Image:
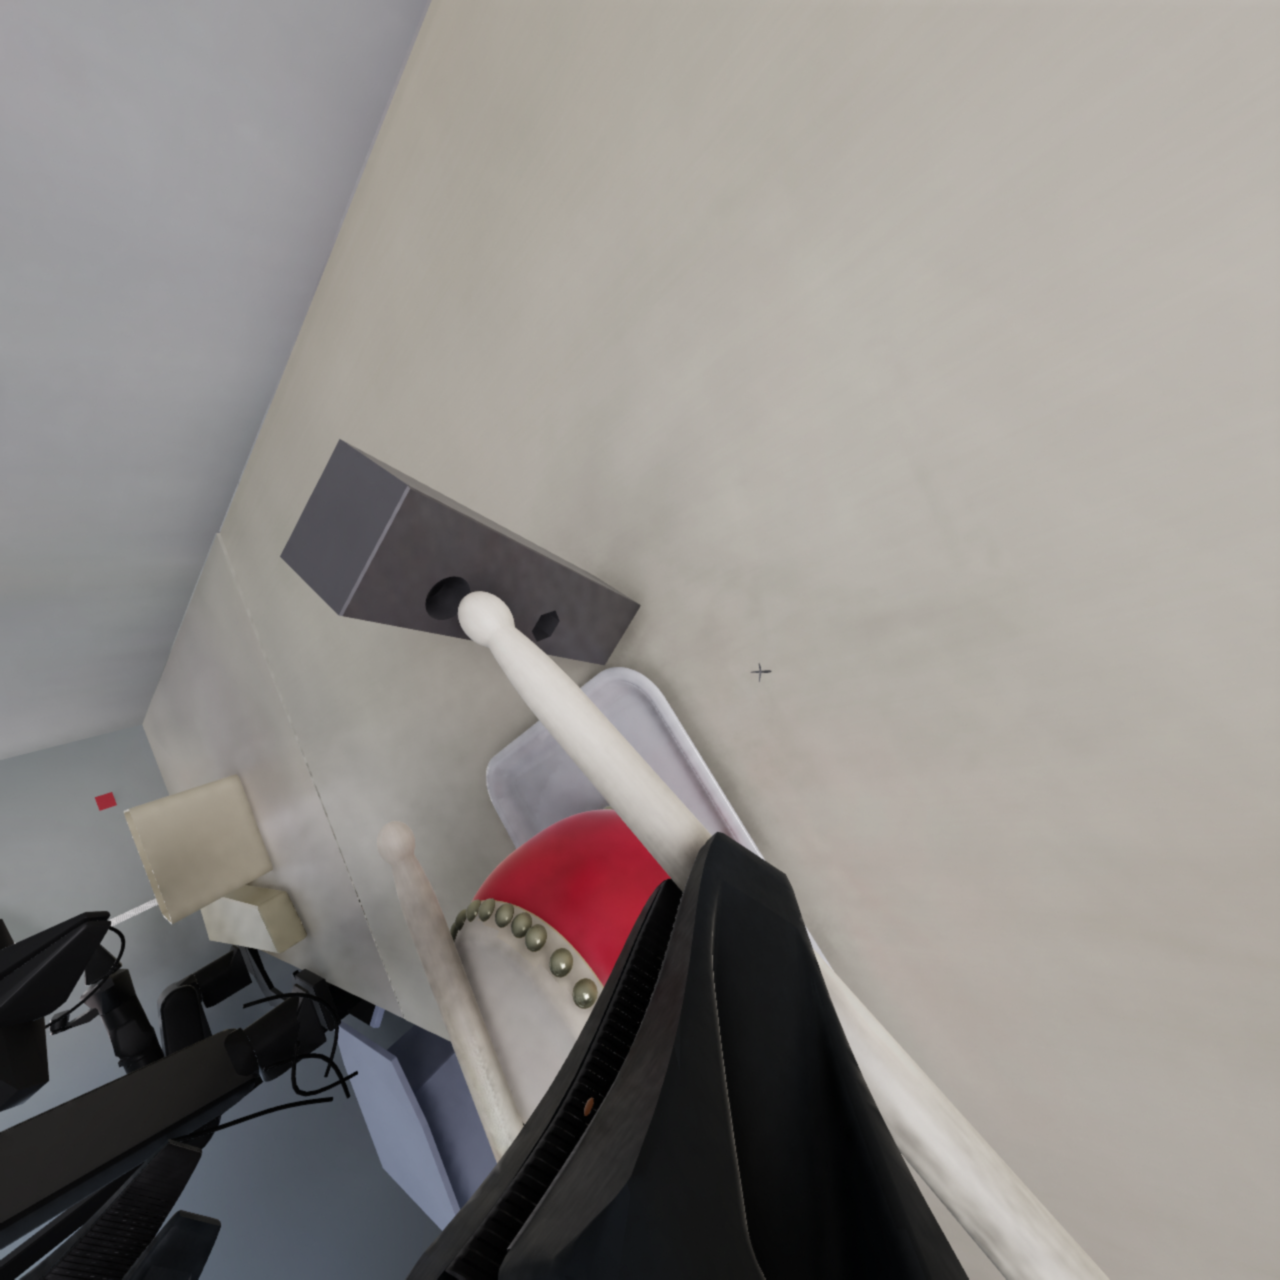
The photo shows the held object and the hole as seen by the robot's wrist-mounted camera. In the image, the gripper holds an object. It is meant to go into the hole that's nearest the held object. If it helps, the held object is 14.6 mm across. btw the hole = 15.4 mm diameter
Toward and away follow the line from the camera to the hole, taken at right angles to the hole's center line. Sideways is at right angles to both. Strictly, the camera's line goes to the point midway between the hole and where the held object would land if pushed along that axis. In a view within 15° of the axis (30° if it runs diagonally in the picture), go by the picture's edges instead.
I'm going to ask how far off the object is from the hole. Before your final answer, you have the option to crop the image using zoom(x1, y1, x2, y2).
zoom(370, 500, 560, 690)
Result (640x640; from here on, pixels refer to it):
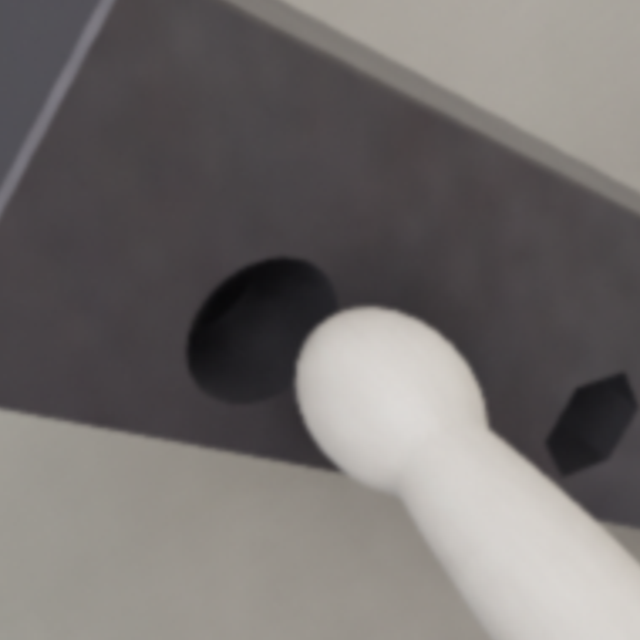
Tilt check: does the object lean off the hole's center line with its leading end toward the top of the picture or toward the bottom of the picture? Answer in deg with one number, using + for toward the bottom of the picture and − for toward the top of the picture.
-9
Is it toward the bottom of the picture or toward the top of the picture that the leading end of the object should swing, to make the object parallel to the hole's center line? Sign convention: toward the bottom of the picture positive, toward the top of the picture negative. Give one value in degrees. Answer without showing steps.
9
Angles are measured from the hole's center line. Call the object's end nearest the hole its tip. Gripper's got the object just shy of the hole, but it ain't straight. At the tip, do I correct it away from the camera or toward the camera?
Away
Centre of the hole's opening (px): [265, 332]
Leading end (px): [330, 330]
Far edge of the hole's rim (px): [312, 368]
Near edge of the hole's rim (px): [212, 291]
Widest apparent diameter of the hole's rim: 169 px
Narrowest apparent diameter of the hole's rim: 124 px
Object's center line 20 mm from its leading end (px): [458, 478]
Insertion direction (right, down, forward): [-0.75, -0.51, 0.41]
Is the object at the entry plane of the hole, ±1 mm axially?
No
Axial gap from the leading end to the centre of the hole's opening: 6 mm
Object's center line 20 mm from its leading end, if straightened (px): [469, 440]
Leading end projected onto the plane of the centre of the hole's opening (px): [292, 301]
